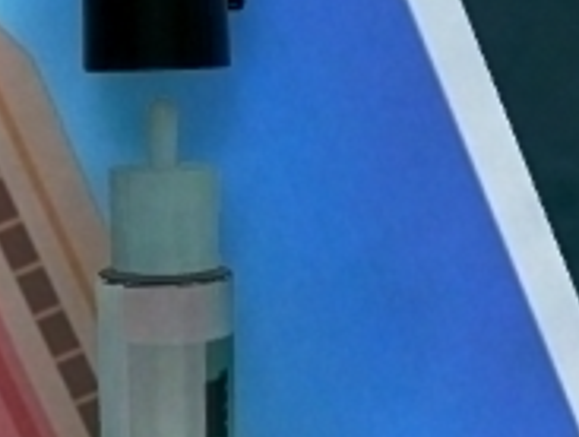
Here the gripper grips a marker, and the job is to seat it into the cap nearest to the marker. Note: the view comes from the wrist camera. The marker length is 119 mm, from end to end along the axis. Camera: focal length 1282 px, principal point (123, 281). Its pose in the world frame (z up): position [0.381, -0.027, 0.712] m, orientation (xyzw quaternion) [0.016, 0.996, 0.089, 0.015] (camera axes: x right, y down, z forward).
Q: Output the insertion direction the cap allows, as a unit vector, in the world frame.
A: [0.00, -1.00, 0.00]
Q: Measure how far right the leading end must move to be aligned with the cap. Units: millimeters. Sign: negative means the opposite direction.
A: 0
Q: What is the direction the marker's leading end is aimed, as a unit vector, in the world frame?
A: [-0.01, -1.00, 0.00]
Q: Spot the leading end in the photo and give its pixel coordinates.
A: (162, 97)
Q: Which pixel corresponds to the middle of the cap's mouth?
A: (157, 69)
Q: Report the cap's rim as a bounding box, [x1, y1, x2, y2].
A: [94, 67, 219, 72]
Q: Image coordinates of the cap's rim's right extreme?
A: (220, 67)
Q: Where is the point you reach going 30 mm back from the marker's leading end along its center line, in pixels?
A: (166, 357)
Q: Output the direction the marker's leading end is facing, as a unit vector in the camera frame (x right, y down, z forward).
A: [-0.02, -0.98, -0.18]
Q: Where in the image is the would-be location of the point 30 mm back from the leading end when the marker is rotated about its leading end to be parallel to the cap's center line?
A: (169, 357)
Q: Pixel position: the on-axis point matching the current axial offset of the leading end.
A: (158, 97)
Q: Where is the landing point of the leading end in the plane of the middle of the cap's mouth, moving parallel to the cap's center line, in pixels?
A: (161, 69)
